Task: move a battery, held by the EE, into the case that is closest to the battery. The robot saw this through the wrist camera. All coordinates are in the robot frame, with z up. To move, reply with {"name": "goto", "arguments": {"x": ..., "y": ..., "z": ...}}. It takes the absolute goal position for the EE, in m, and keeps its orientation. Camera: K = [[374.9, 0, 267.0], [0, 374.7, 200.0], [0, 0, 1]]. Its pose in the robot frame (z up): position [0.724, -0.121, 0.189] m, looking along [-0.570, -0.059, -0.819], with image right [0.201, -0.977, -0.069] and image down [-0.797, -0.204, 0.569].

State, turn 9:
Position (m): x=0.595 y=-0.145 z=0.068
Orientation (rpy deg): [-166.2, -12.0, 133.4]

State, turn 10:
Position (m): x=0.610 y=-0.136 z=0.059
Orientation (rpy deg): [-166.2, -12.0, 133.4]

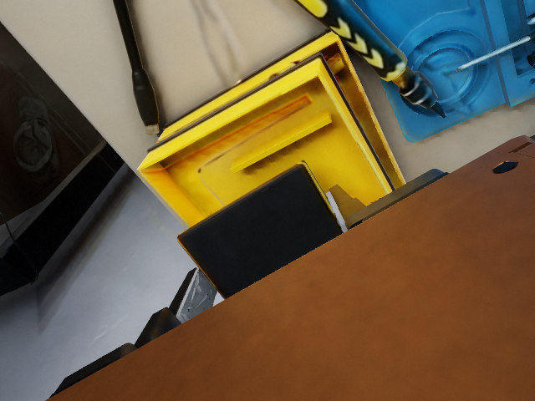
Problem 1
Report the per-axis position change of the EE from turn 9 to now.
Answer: x=0.015 y=0.009 z=-0.009
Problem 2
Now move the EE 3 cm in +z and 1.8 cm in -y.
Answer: {"name": "goto", "arguments": {"x": 0.610, "y": -0.154, "z": 0.089}}
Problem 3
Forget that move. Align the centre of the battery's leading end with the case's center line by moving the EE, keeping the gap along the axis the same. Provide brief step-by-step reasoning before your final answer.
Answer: Now at x=0.610 y=-0.136 z=0.059
Move by x=0.006 y=-0.008 z=0.000
x: 0.610 + 0.006 = 0.616
y: -0.136 - 0.008 = -0.144
z: 0.059 + 0.000 = 0.059
Final answer: {"name": "goto", "arguments": {"x": 0.616, "y": -0.144, "z": 0.059}}
